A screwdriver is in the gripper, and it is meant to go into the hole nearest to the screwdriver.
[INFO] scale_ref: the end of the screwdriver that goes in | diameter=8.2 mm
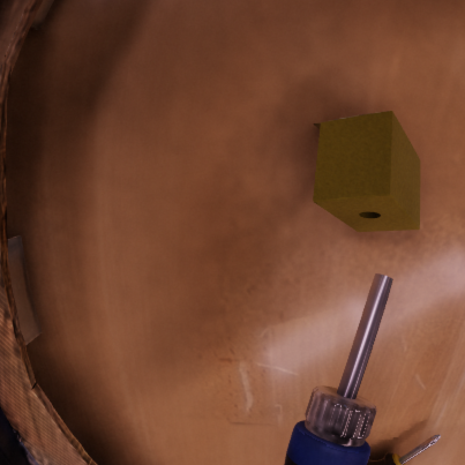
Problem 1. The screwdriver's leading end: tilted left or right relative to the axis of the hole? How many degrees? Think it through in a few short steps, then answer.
Leading end at (384, 276)
50 mm back along its center line: (347, 392)
If it were straight, that would be at (376, 398)
The difference has a component of 29.6 px left
At about 2.44 px/mm, that's 29.6 / 2.44 = 12.1 mm
Its tail end leans asin(12.1 / 50) = 14° that way, so its leading end points right
Answer: 14 degrees right
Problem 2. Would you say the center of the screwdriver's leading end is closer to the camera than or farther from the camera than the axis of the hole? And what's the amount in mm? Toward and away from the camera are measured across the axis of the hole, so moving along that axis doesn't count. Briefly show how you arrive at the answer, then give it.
Leading end at (384, 276), hole at (369, 215)
Gap along the axis ≈ 25.5 mm
Pushed straight in, it lands at (386, 217)
Its miss has a component of 1.2 px farther from the camera
Scale that way ≈ 0.72 px/mm
Offset = 1.2 / 0.72 = 1.7 mm
Answer: 1.7 mm farther
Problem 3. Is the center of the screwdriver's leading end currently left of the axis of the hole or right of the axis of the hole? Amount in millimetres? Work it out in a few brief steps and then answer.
Leading end at (384, 276), hole at (369, 215)
Gap along the axis ≈ 25.5 mm
Pushed straight in, it lands at (386, 217)
Its miss has a component of 17.2 px right
Scale that way ≈ 2.38 px/mm
Offset = 17.2 / 2.38 = 7.2 mm
Answer: 7.2 mm right
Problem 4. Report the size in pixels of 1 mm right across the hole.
2.4
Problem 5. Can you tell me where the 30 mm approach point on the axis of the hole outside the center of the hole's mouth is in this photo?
(366, 285)
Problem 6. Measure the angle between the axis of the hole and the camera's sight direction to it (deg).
72
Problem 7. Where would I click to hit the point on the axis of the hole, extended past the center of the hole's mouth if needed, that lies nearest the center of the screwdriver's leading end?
(366, 275)
